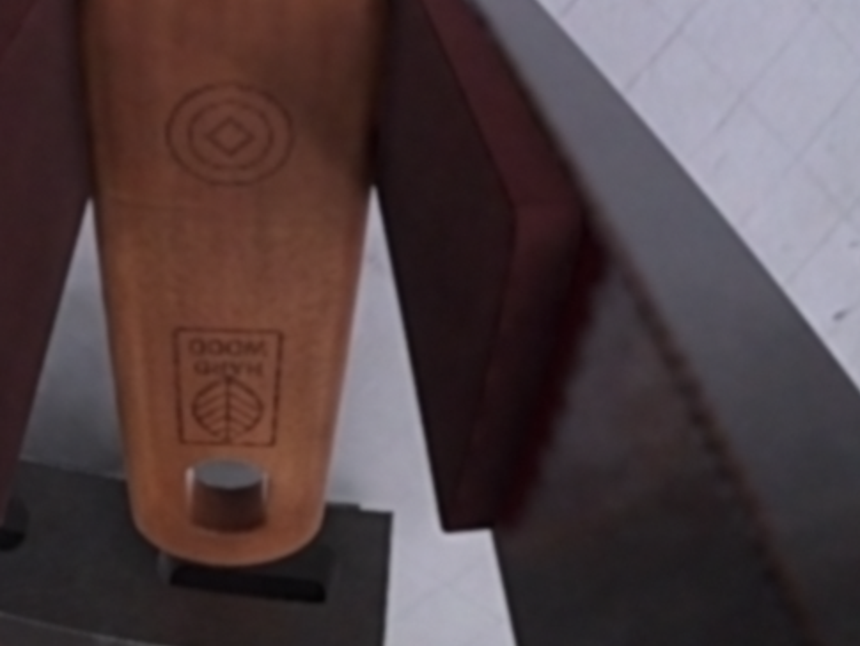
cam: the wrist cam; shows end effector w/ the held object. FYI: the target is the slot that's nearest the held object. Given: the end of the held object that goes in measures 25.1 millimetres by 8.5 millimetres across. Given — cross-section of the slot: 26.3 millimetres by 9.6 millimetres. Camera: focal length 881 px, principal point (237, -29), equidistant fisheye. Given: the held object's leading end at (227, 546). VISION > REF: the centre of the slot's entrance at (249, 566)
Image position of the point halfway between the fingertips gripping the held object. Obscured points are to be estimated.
(233, 49)
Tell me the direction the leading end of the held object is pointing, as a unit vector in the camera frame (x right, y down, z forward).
[-0.01, 0.90, 0.43]
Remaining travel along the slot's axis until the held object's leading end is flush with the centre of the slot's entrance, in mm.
3.2 mm
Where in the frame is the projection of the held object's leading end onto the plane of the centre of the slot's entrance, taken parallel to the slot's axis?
(227, 552)
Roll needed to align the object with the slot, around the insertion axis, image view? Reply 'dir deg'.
cw 6
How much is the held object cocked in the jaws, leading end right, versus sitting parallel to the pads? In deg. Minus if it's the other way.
-1
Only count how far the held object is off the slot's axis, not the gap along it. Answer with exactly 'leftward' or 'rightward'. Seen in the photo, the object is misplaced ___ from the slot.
leftward
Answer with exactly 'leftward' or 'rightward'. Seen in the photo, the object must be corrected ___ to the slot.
rightward
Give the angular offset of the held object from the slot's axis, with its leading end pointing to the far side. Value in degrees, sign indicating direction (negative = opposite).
-10
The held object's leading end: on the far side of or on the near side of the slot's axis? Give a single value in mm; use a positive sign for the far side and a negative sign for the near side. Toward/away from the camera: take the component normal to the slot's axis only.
2.2
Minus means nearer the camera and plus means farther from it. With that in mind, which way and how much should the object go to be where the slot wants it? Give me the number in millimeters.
-2.2 mm
